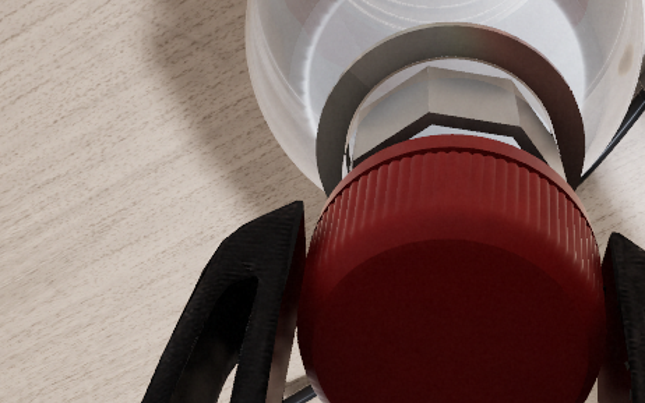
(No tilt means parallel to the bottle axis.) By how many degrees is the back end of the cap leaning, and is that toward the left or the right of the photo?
3°, toward the left.
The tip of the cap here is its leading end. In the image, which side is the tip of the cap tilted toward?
Right
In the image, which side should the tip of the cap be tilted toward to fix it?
Left
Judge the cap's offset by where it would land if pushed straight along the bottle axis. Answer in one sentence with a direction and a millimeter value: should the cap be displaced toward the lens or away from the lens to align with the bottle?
It should be displaced 3.3 mm toward the lens.
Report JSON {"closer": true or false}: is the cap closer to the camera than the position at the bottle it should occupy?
{"closer": false}
